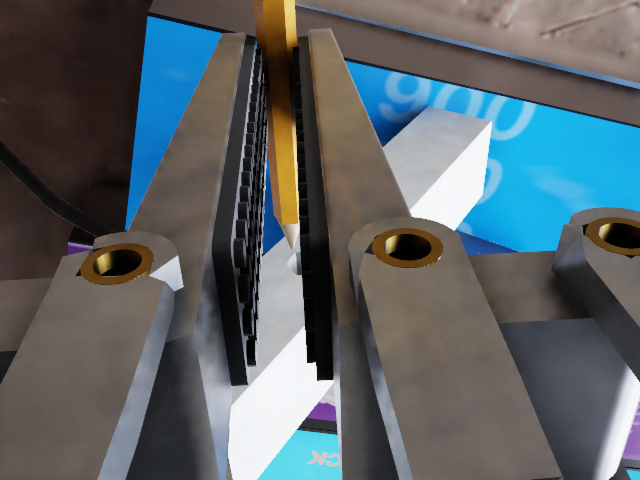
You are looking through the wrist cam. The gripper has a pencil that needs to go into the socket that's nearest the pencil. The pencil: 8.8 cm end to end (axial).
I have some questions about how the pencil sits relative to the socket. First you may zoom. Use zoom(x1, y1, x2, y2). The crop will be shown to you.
zoom(170, 130, 370, 330)
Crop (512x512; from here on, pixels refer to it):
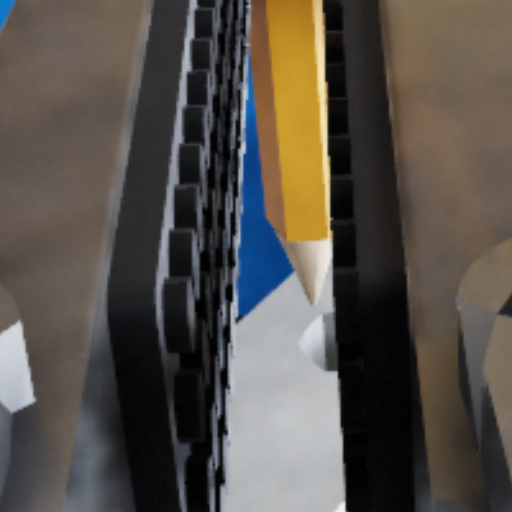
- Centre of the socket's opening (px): (350, 340)
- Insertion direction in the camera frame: [0.04, 0.79, 0.61]
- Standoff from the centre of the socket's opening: 2.1 mm
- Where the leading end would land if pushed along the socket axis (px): (314, 320)
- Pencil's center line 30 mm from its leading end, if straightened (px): (292, 35)
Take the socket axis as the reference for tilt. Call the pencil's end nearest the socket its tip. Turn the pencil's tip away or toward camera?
toward
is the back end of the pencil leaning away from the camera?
no
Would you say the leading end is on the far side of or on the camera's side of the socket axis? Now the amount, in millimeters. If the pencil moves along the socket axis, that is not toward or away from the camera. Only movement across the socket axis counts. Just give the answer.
Far side, 3.6 mm
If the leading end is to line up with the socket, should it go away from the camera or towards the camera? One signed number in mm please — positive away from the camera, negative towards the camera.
-3.6
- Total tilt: 8.7 deg
